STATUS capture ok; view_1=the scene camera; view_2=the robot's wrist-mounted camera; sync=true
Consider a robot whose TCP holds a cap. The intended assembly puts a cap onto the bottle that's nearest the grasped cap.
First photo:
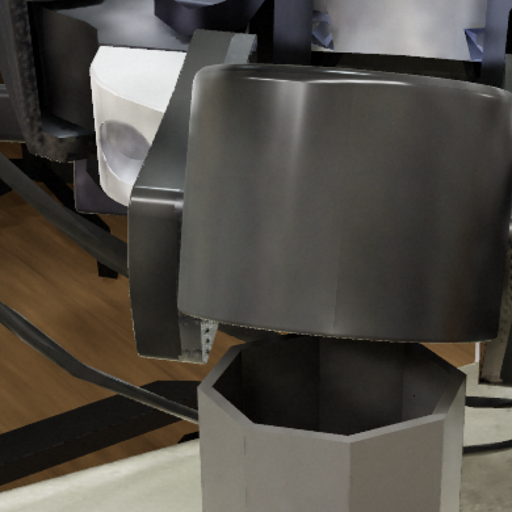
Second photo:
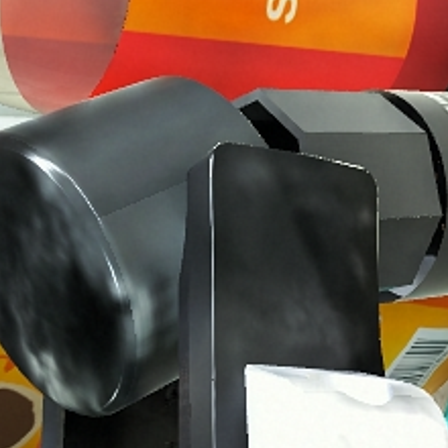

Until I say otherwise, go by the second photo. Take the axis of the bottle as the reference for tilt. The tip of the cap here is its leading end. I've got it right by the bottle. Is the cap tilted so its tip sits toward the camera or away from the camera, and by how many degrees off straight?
Tip away from the camera, 4°
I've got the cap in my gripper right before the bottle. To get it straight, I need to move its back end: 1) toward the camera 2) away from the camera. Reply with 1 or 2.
2
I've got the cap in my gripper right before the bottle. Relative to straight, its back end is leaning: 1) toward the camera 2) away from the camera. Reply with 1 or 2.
1
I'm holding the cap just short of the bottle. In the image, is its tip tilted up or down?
Up
